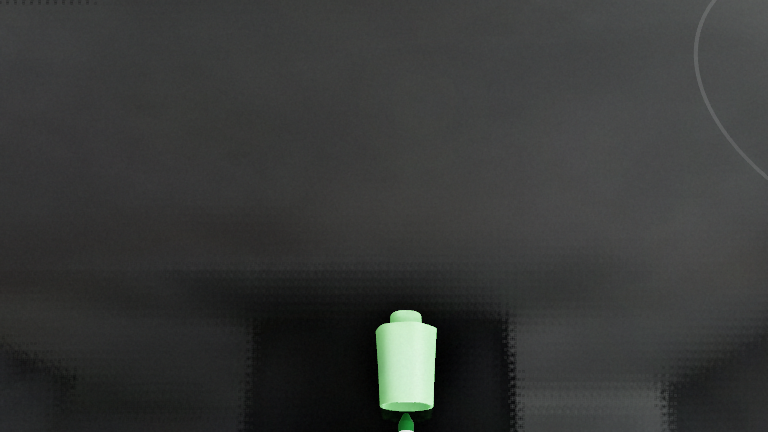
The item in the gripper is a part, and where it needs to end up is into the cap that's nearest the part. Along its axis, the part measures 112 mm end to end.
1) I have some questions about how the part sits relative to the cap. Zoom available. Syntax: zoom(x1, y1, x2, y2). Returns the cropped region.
zoom(340, 332, 440, 432)
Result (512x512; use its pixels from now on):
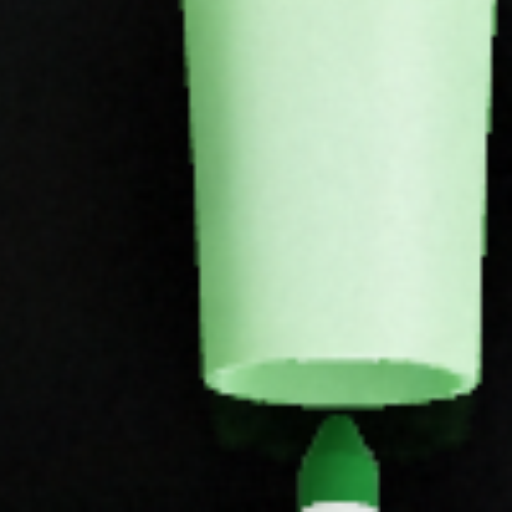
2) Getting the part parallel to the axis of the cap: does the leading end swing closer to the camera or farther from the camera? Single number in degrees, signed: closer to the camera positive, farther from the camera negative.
18
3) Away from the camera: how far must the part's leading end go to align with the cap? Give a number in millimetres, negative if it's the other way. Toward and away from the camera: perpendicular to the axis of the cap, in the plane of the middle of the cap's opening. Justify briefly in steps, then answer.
Leading end at [338, 420], cap at [340, 382]
Gap along the axis ≈ 2.1 mm
Pushed straight in, it lands at [337, 381]
Its miss has a component of 1.3 px closer to the camera
Scale that way ≈ 3.2 px/mm
Offset = 1.3 / 3.2 = 0.4 mm
Answer: 0.4
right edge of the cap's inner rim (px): [466, 383]
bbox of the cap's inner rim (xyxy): [218, 359, 464, 404]
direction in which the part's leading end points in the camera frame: [0.02, -0.70, 0.72]
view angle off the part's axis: 63 degrees
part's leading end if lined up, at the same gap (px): [341, 421]
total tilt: 18 degrees
